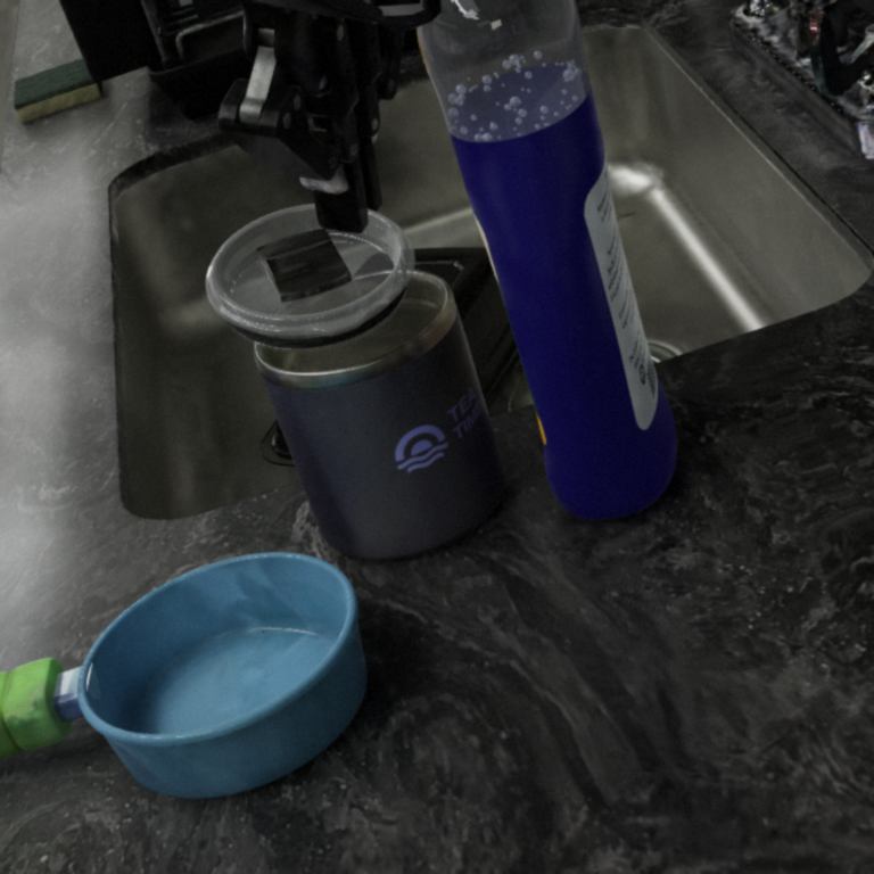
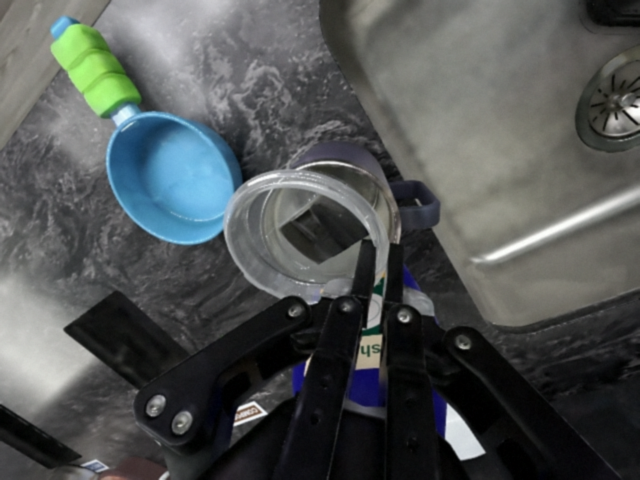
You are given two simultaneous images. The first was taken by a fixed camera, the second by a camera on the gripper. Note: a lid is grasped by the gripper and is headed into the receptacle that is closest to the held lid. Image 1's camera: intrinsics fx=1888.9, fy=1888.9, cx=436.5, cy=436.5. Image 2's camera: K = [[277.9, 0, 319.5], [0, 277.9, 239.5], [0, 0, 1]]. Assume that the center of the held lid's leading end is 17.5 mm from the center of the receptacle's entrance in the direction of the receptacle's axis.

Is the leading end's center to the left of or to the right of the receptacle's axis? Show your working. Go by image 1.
Leading end at (315, 295), receptacle at (351, 319)
Gap along the axis ≈ 17.5 mm
Pushed straight in, it lands at (327, 330)
Its miss has a component of 26.4 px left
Scale that way ≈ 2.33 px/mm
Offset = 26.4 / 2.33 = 11.3 mm
Final answer: left

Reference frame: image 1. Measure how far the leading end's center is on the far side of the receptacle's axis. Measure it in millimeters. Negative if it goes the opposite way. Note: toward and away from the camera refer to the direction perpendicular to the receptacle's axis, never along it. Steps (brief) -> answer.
Image 1: leading end at (315, 295), receptacle at (351, 319)
Image 2: leading end at (309, 233), receptacle at (328, 232)
Let g be the gap along the axis, d the offset away from image 1's camera, and s the offset to the right in image 1
s ≈ -11.3 mm
In image 1 it looks 14.5 mm out along the axis: 0.91 g + 0.42 d = 14.5
In image 2 it looks 2.4 mm out along the axis: 0.43 g - 0.65 d + 0.62 s = 2.4
Solving: g = 17.3 mm, d = -3.0 mm
Final answer: -3.0

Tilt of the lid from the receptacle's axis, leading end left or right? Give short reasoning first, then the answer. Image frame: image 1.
Leading end at (315, 295)
10 mm back along its center line: (311, 276)
If it were straight, that would be at (308, 274)
The difference has a component of 2.7 px right
At about 2.37 px/mm, that's 2.7 / 2.37 = 1.1 mm
Its tail end leans asin(1.1 / 10) = 6° that way, so its leading end points left
Final answer: left

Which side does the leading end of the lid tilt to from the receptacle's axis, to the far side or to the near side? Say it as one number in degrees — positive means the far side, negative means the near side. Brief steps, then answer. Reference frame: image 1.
If it were straight, the lid would be seen about 66° from end-on
It's seen about 54° from end-on
Its tail end leans 66 - 54 = 12° to the near side, so its leading end points to the far side
Final answer: 12
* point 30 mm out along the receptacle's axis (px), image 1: (330, 258)
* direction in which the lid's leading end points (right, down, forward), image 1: [0.12, 0.75, 0.65]
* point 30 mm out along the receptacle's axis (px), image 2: (323, 256)
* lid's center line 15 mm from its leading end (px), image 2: (302, 250)
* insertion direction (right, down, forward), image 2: [0.12, -0.44, 0.89]
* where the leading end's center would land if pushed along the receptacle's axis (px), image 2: (313, 221)
